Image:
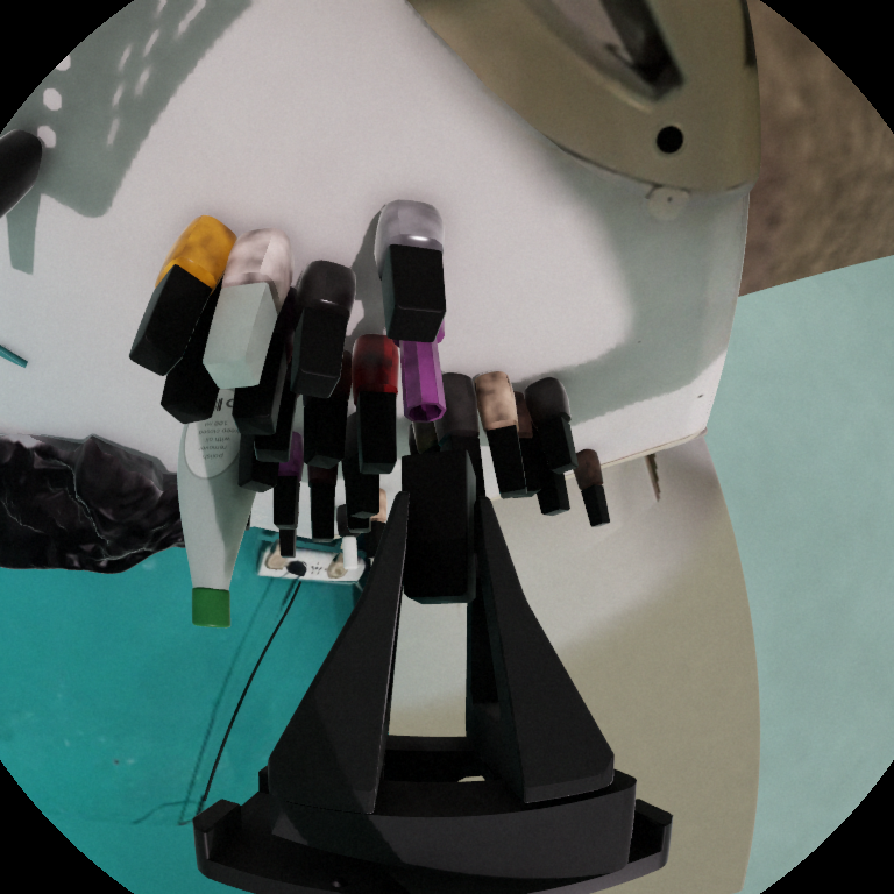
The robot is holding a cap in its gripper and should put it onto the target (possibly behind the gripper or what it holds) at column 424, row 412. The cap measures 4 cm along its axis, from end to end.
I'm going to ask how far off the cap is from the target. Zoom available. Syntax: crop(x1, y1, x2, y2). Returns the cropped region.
crop(220, 280, 600, 660)
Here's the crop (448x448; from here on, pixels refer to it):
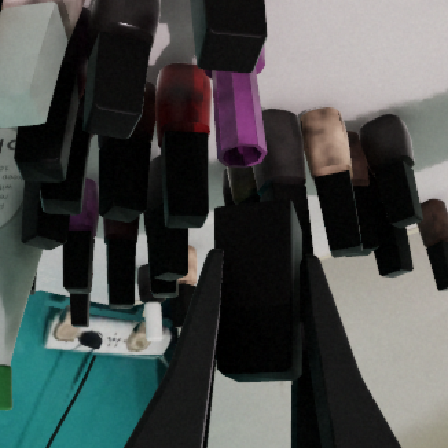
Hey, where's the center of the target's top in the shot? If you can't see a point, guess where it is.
[241, 156]
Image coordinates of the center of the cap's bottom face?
[260, 221]
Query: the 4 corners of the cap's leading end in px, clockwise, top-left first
[212, 207], [291, 198], [302, 234], [233, 241]
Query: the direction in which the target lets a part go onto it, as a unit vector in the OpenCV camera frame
[-0.12, -0.90, 0.42]
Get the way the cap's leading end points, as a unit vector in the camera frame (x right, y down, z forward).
[-0.01, -0.85, 0.52]
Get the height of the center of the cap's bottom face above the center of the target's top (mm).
25.1 mm
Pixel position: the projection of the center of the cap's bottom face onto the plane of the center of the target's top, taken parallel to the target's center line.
[250, 139]
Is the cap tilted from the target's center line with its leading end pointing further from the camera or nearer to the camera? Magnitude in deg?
further, 7 deg
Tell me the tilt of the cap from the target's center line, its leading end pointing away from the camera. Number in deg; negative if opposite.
7
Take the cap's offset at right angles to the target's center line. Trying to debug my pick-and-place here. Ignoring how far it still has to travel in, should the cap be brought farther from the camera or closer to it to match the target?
Farther
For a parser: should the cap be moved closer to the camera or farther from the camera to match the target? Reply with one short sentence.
It should be moved farther from the camera.
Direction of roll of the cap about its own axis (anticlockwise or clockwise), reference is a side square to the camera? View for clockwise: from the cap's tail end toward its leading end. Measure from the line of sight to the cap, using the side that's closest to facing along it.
anticlockwise
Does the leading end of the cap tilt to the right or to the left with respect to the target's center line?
right
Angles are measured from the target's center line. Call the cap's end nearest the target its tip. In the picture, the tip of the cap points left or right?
right
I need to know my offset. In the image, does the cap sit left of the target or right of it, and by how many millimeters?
Right of it, 3.1 mm
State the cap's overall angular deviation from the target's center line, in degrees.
9 deg
